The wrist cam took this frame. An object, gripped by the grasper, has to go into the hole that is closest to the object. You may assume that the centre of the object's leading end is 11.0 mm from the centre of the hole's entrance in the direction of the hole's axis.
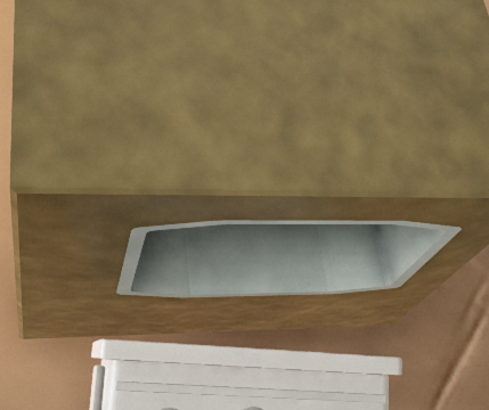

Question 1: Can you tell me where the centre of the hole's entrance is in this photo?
[284, 261]
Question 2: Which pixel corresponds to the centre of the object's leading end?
[241, 349]
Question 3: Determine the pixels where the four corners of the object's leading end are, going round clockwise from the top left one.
[92, 341], [99, 338], [404, 357], [350, 357]
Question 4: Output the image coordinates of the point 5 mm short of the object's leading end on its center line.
[239, 383]
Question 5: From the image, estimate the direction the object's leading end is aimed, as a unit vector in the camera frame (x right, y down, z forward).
[0.06, -0.98, 0.20]
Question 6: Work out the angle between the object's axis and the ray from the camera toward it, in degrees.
89
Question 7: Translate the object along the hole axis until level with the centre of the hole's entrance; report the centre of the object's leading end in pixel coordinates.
[233, 281]
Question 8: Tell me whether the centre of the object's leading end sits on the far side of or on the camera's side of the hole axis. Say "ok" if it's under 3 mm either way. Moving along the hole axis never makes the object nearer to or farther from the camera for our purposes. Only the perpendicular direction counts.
Far side
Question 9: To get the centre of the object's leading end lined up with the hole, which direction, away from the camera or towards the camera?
Towards
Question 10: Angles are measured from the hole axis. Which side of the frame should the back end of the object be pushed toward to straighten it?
Right
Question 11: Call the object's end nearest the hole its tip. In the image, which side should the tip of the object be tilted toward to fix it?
Left
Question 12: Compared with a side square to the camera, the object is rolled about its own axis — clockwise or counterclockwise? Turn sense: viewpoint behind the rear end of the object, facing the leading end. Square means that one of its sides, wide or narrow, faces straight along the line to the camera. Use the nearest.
Clockwise
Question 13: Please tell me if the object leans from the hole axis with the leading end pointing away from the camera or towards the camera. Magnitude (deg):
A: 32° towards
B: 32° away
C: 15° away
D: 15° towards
D
